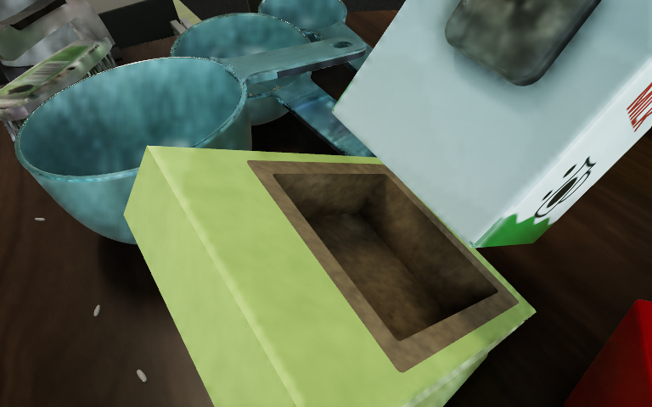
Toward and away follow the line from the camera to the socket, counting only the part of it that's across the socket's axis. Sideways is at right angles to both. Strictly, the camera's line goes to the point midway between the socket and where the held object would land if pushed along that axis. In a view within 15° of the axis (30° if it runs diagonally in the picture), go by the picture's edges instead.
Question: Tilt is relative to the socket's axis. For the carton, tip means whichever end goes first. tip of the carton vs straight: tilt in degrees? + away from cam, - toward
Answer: -8°
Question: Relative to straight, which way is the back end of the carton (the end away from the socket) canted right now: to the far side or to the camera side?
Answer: Far side
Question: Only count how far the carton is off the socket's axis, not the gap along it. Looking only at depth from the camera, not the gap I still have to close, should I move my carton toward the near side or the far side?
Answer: Toward the near side.
